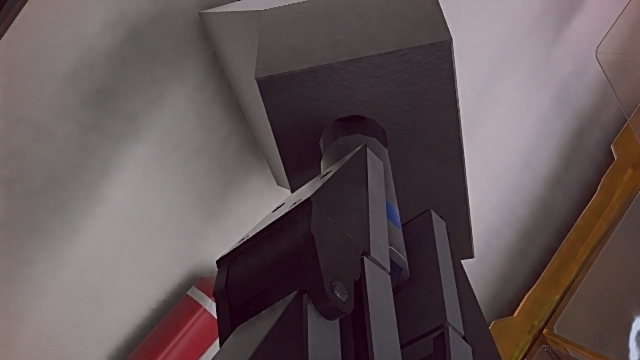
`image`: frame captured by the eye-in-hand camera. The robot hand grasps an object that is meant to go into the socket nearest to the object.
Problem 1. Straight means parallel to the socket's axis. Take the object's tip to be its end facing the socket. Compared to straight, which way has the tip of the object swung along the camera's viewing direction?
Away from the camera
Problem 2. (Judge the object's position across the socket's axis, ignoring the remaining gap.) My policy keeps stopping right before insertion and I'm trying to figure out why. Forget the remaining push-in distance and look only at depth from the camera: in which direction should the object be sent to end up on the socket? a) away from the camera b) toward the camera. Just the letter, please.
a
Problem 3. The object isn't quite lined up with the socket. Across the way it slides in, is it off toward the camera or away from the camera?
toward
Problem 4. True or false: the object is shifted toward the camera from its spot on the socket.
True
